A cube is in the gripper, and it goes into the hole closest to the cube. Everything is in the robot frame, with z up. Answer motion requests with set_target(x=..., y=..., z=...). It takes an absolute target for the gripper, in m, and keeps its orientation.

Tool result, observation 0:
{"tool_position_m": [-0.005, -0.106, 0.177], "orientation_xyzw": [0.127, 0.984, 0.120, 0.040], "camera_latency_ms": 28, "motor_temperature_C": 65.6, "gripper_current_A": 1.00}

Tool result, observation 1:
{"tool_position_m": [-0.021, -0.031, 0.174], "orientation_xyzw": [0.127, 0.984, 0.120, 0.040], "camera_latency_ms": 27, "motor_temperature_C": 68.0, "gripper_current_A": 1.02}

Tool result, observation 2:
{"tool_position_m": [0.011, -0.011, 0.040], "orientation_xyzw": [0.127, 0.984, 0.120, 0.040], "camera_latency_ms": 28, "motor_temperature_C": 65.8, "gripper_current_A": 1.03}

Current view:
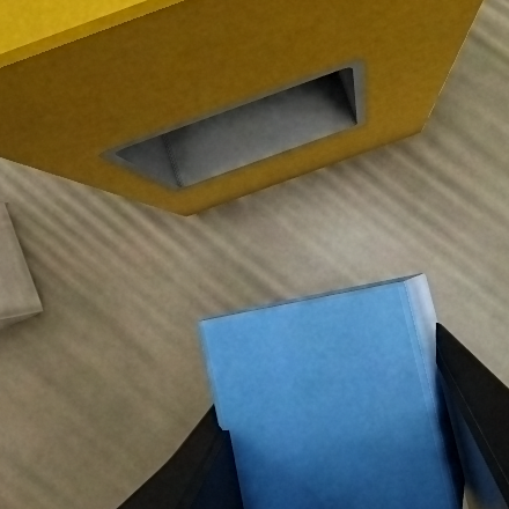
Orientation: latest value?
[0.127, 0.984, 0.120, 0.040]
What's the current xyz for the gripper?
[0.011, -0.011, 0.040]
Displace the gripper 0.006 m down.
set_target(x=0.011, y=-0.011, z=0.034)
